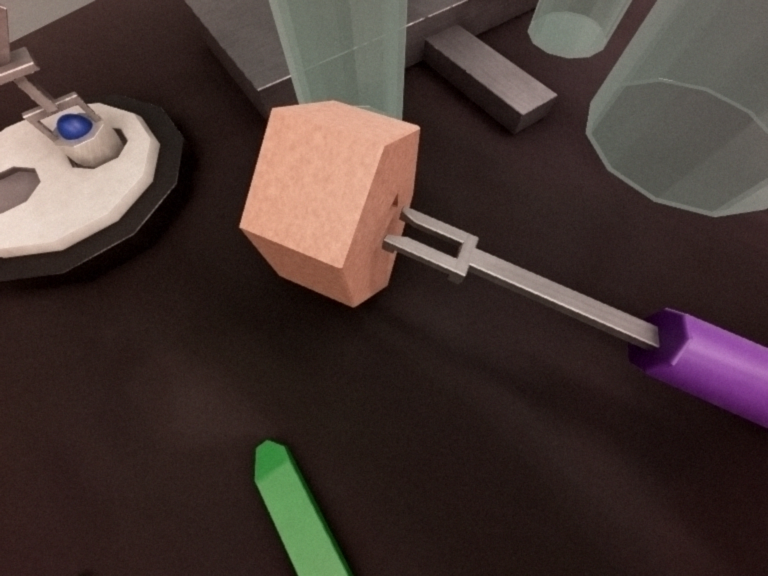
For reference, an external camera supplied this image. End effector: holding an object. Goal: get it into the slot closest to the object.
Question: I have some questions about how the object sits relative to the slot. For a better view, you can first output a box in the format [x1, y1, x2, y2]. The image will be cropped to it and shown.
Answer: [300, 60, 610, 370]
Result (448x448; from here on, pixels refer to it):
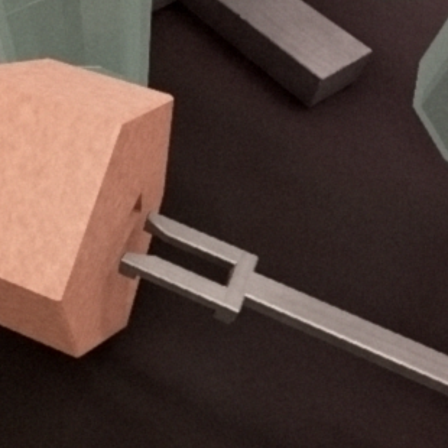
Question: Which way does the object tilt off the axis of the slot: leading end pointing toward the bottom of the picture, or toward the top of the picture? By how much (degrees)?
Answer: 3 degrees up
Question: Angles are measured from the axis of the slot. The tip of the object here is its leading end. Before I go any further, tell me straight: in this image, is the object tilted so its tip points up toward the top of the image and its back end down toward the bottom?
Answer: Yes
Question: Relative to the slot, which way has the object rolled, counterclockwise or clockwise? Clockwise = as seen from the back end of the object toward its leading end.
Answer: clockwise
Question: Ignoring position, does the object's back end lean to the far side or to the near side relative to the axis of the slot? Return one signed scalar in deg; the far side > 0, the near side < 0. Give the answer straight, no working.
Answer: 4
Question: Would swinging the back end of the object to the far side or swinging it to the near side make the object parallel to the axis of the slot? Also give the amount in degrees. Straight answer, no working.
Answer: 4 degrees to the near side
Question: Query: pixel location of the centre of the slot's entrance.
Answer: (124, 234)
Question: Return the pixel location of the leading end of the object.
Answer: (133, 240)
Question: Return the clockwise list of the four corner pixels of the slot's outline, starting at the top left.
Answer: (142, 190), (141, 212), (106, 278), (104, 260)
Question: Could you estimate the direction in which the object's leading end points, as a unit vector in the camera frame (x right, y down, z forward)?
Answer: [-0.90, -0.42, 0.10]
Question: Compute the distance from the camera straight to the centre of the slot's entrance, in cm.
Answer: 8.1 cm
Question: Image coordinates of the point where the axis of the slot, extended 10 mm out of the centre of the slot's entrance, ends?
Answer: (174, 253)
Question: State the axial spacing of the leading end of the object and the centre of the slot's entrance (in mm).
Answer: 2.3
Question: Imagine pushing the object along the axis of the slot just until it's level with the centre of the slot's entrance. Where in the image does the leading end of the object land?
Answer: (122, 236)
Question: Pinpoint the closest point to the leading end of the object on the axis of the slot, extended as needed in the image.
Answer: (135, 238)
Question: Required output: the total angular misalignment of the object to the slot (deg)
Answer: 5
